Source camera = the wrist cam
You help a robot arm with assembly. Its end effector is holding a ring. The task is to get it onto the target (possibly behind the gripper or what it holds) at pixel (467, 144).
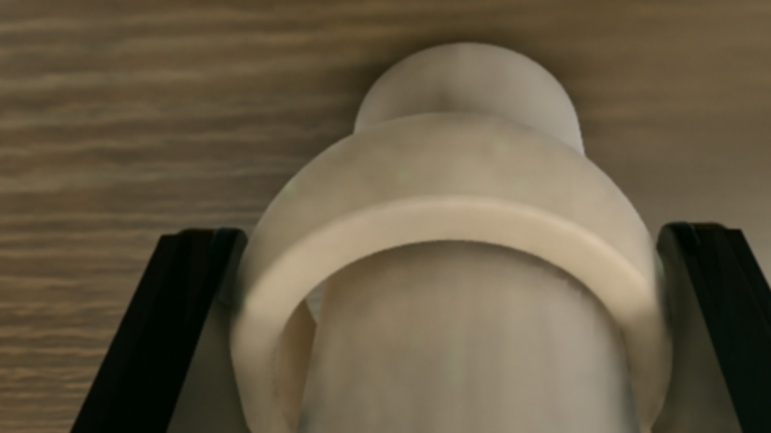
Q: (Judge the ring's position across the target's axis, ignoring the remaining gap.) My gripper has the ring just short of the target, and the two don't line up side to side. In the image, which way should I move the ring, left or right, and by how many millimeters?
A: Right, 2 mm

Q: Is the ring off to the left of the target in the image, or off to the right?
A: It's off to the left.

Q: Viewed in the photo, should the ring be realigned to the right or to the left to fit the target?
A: Right

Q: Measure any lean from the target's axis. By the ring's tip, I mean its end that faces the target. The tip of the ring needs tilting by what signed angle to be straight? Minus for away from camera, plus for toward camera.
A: +6°

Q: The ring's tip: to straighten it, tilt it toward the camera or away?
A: Toward, by 6°.
